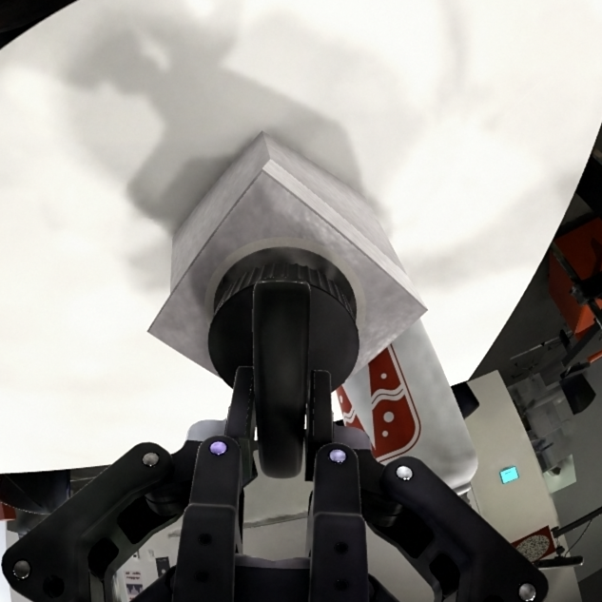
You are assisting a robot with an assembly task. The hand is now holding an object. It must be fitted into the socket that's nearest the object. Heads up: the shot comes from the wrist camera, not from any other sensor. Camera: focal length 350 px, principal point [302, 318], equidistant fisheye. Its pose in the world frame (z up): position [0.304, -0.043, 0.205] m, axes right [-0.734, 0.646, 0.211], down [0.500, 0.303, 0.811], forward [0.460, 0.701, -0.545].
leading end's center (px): [284, 326]
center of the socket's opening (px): [284, 315]
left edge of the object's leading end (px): [217, 321]
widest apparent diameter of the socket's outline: 143 px
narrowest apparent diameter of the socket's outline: 123 px
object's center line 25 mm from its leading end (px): [283, 354]
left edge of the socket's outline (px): [213, 309]
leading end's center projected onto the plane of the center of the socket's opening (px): [284, 323]
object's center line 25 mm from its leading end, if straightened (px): [281, 357]
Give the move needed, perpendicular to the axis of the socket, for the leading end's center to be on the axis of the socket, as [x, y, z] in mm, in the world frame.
[-3.4, -3.0, -2.0]
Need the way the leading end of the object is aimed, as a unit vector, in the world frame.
[0.18, 0.45, -0.87]
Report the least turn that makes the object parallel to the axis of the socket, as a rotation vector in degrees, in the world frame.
[-1, 3, 1]
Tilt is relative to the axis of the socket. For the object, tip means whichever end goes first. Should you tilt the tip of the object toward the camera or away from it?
toward
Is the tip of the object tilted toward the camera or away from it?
away
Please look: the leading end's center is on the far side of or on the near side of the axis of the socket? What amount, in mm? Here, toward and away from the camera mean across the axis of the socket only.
5.0 mm to the far side
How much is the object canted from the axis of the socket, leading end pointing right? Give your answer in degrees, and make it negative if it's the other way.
-1
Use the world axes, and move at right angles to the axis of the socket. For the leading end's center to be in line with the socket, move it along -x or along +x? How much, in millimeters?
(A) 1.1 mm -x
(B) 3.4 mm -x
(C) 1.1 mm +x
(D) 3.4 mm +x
B
